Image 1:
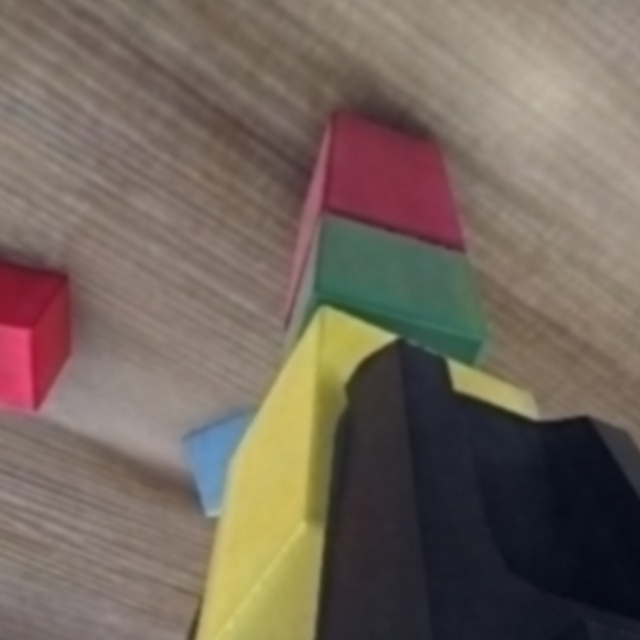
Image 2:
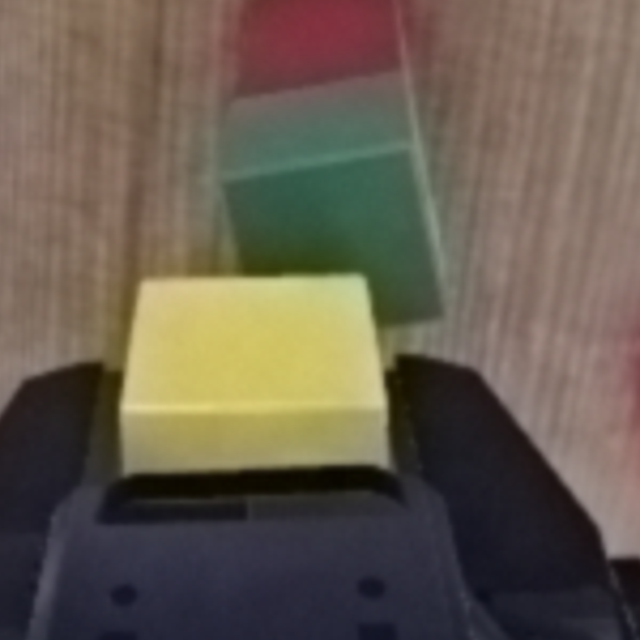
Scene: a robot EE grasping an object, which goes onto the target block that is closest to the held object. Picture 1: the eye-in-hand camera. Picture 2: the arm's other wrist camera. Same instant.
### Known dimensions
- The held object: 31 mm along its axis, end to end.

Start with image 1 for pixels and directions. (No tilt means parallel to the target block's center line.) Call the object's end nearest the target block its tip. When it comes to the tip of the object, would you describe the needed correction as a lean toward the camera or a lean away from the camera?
Away

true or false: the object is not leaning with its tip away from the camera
true

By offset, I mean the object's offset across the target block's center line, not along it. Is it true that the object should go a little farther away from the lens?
Yes

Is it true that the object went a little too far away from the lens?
No

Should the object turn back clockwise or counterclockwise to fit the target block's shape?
counterclockwise

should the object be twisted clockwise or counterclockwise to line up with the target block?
counterclockwise

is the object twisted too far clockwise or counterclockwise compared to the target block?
clockwise
